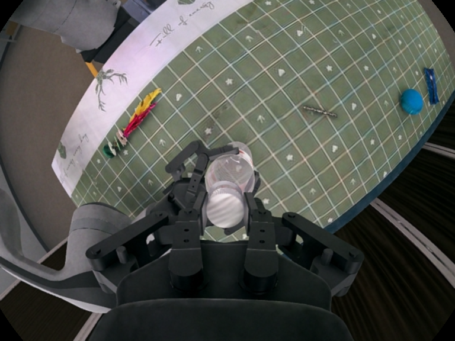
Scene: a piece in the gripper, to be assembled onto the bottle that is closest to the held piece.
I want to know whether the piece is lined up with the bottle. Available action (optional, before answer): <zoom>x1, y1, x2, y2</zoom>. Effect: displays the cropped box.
<zoom>190, 150, 290, 250</zoom>
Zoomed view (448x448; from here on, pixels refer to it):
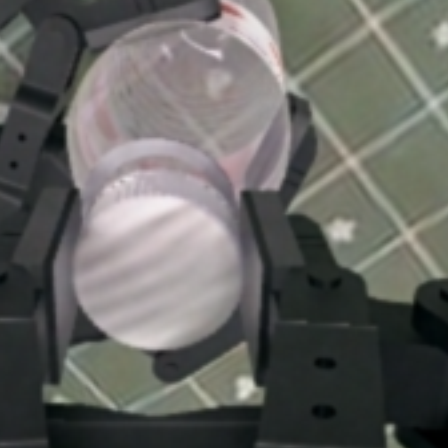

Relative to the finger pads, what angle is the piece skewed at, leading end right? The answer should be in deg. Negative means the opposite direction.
0.4
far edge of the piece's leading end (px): (142, 313)
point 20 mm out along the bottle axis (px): (147, 254)
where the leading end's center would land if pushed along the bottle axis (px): (167, 213)
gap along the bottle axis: 14.9 mm
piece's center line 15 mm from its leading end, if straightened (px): (150, 280)
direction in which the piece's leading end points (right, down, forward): [0.01, -0.19, 0.98]

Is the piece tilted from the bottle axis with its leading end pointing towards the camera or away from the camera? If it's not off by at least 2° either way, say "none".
away

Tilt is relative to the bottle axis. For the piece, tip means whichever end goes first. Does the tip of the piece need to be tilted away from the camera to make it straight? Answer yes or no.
no
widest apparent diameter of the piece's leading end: 160 px
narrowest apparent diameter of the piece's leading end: 147 px

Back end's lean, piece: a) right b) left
a

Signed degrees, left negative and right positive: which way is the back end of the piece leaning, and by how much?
+4.0°
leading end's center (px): (159, 244)
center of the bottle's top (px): (158, 212)
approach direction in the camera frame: [0.10, -0.27, 0.96]
